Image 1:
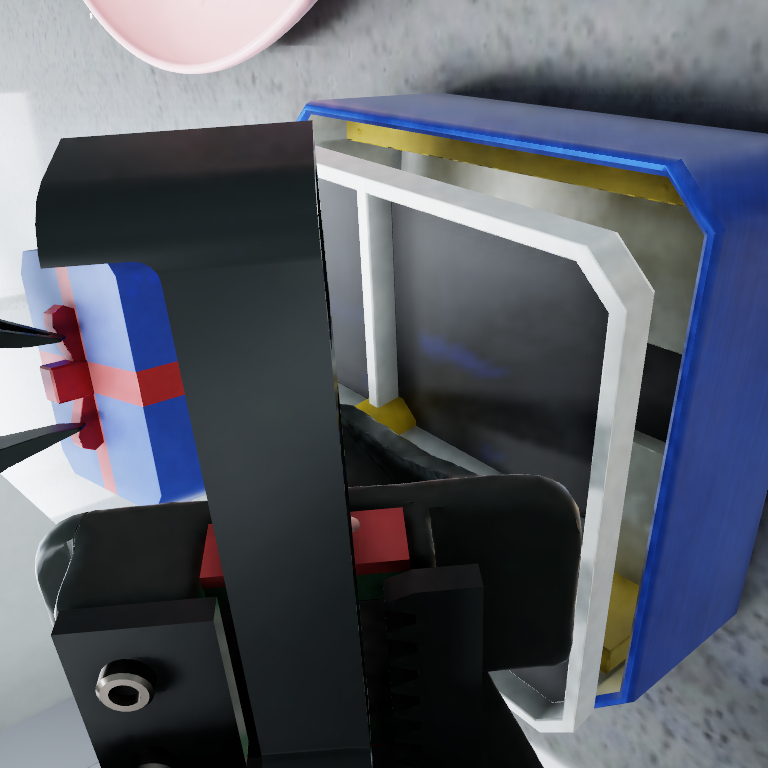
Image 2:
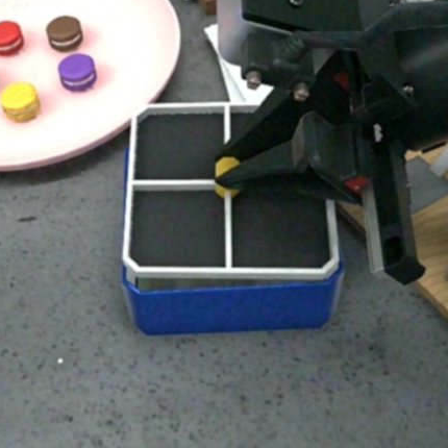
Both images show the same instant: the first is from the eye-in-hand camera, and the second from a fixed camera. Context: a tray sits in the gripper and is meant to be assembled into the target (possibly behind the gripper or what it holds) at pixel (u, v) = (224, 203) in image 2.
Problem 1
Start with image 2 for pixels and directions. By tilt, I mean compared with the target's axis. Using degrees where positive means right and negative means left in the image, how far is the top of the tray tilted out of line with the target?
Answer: 2°

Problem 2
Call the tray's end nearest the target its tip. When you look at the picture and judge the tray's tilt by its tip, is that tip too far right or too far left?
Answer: The tip is too far left.

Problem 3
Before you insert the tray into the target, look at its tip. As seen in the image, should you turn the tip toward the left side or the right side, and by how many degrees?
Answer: The right side, 2 degrees

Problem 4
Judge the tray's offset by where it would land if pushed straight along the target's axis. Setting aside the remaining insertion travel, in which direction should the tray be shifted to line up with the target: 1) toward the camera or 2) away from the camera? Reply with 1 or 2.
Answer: 2

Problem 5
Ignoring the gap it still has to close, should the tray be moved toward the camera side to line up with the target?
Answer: No

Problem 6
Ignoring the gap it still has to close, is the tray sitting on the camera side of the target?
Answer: Yes

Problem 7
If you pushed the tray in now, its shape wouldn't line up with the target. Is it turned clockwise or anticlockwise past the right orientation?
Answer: It's turned clockwise past it.

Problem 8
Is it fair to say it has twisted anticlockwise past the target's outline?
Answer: No

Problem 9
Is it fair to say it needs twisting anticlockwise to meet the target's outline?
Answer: Yes

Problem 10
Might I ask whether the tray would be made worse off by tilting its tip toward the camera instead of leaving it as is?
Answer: No

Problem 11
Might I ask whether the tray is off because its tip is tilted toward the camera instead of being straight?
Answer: No

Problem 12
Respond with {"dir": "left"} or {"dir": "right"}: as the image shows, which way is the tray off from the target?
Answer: {"dir": "right"}

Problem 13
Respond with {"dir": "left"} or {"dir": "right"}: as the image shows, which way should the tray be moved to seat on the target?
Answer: {"dir": "left"}
